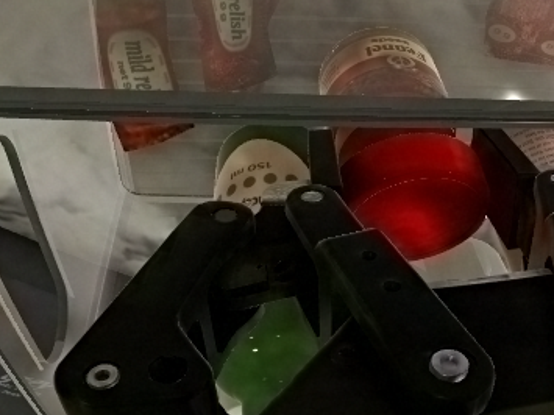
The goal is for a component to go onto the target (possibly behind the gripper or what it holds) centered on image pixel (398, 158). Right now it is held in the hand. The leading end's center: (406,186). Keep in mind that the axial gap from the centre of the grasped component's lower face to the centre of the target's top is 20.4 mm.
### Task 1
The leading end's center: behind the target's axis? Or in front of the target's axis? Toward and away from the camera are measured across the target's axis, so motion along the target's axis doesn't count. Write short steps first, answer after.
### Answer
Leading end at (406,186), target at (398,158)
Gap along the axis ≈ 20.4 mm
Pushed straight on, it lands at (394,140)
Its miss has a component of 19.0 px toward the viewer
Scale that way ≈ 2.31 px/mm
Offset = 19.0 / 2.31 = 8.2 mm
Final answer: in front
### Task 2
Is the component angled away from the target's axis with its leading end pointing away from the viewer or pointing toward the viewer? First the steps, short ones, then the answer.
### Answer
If it were straight, the component would be seen about 46° from end-on
It's seen about 53° from end-on
Its back end leans 53 - 46 = 7° away from the viewer, so its leading end points toward the viewer
Final answer: toward
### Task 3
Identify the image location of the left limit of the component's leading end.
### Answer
(331,205)
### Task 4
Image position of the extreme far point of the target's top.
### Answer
(409,199)
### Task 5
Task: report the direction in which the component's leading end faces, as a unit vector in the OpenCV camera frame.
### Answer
[-0.12, -0.67, 0.73]
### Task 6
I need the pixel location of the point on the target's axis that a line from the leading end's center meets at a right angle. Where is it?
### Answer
(410,204)
